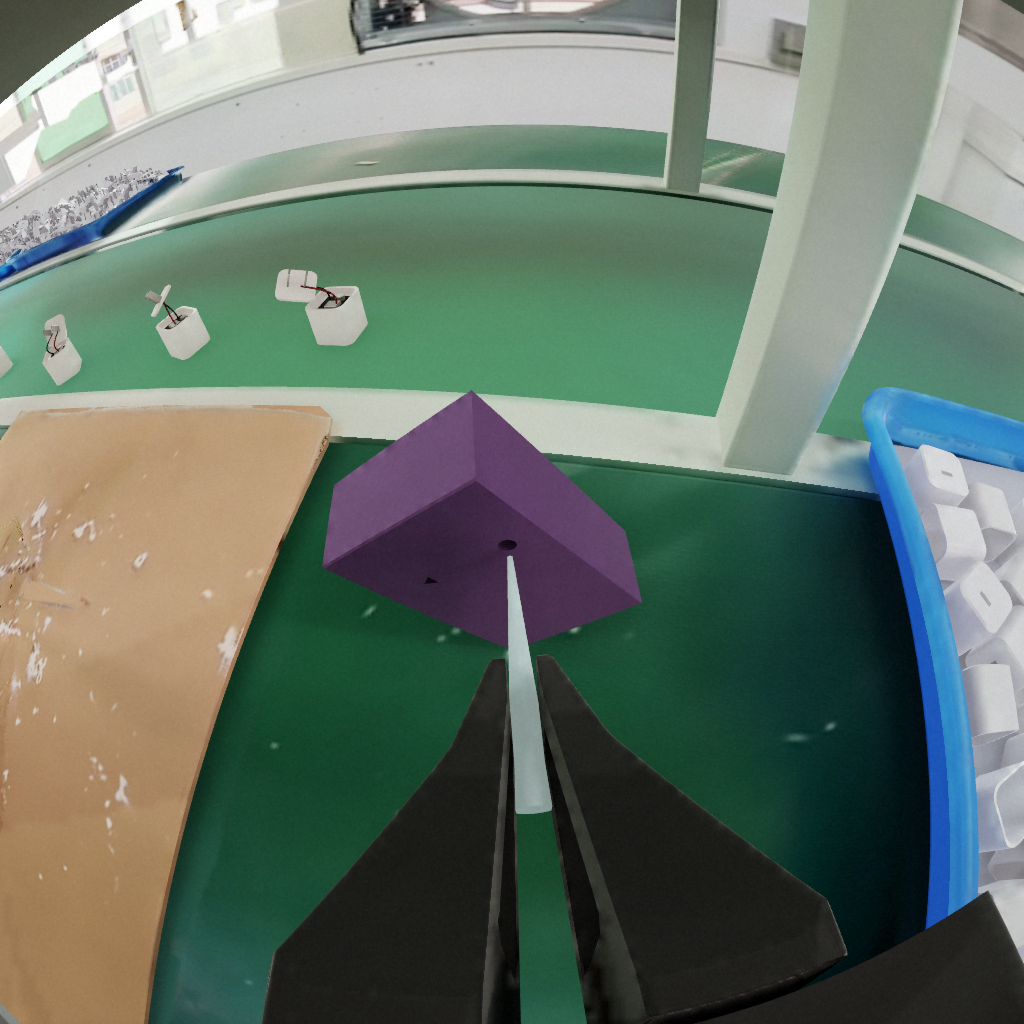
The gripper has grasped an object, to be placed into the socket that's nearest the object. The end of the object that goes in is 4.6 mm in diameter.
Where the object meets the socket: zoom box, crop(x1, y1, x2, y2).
crop(430, 510, 590, 670)
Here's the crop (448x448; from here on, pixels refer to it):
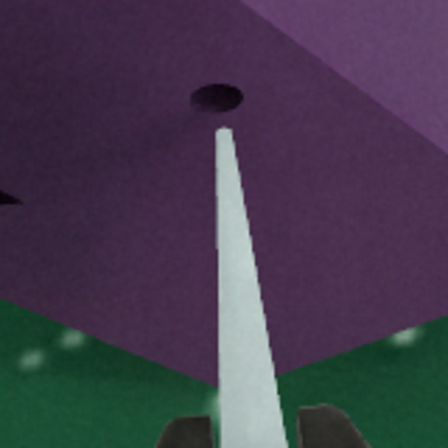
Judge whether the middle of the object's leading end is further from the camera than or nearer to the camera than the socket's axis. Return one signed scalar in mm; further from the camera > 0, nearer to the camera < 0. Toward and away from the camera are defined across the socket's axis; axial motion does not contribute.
0
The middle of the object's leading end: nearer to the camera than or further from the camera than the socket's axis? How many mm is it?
0 mm
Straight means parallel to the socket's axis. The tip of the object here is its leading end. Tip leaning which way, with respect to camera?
Away from the camera.
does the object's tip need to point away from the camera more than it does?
no
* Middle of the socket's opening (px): (216, 98)
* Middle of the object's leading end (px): (224, 132)
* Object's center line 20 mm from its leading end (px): (241, 313)
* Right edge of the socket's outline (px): (243, 96)
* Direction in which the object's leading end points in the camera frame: [-0.07, -0.71, 0.70]
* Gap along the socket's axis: 4 mm
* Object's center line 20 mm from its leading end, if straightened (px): (242, 328)
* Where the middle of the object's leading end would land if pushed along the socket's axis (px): (220, 101)
